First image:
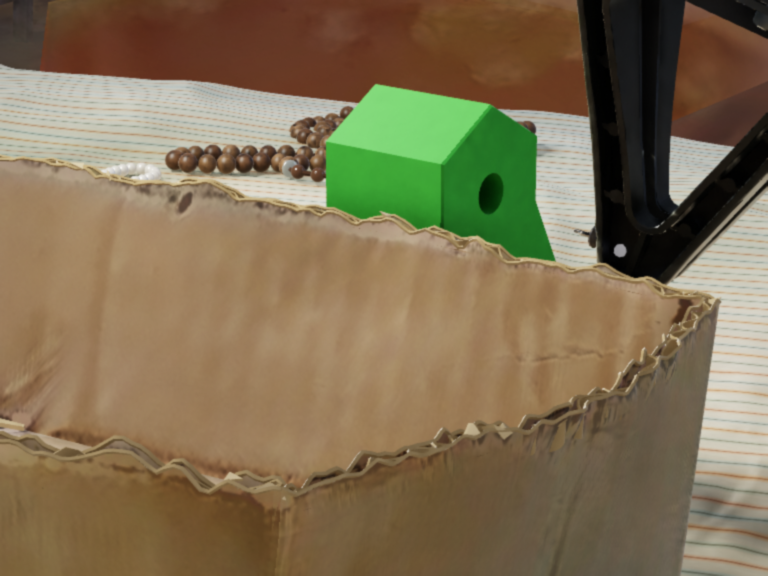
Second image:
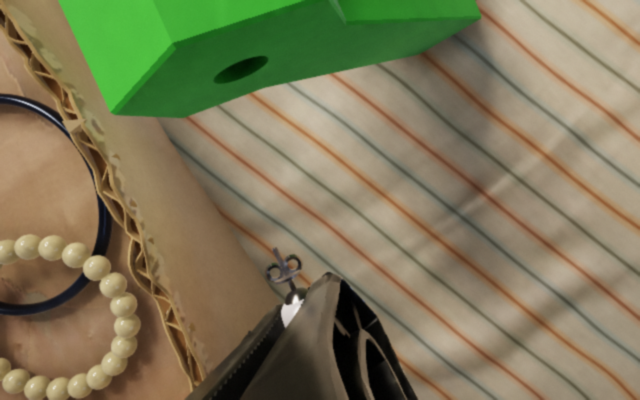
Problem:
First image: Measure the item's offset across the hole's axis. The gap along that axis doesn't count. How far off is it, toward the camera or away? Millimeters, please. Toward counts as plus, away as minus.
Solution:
+6.7 mm

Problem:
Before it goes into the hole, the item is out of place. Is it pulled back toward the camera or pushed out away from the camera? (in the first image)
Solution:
Pulled back

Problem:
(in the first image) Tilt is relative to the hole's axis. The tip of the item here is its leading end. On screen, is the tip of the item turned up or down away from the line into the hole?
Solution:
up

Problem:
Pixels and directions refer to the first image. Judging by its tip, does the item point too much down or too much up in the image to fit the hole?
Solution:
up

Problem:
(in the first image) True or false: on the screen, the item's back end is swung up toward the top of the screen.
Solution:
False

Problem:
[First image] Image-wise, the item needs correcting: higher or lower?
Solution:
Higher

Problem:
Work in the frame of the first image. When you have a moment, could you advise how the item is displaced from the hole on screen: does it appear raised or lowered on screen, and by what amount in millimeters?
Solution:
Lowered, 4.0 mm

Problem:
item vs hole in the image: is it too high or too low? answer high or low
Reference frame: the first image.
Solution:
low
